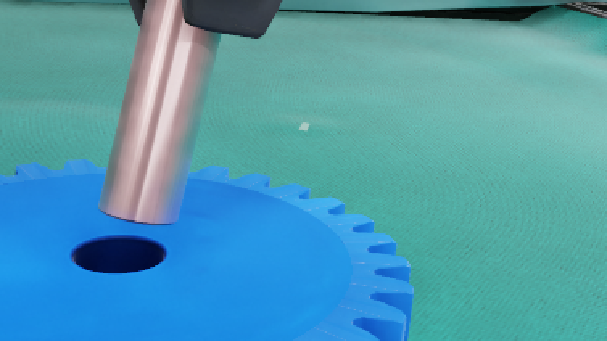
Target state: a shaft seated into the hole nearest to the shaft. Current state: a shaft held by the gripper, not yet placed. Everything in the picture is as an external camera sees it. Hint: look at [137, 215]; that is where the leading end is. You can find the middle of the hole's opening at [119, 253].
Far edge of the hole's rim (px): [120, 235]
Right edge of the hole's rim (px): [163, 252]
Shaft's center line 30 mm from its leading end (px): [181, 27]
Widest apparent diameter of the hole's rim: 89 px
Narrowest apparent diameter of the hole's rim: 35 px
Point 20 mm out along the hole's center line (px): [124, 137]
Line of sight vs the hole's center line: 65.3°
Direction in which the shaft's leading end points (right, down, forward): [-0.23, 0.97, 0.00]
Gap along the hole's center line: 0.0097 m
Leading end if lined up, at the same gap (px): [122, 198]
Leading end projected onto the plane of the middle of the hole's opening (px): [135, 273]
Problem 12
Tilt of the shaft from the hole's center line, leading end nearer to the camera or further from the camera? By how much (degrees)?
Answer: Nearer, 10.1°
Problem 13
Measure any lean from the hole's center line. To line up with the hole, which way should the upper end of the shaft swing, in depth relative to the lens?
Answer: Toward the lens
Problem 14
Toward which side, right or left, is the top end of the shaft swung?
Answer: right
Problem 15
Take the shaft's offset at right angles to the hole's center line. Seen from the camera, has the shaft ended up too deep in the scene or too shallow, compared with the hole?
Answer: Too shallow
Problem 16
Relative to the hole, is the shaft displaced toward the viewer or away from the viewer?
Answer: Toward the viewer
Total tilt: 14.2°
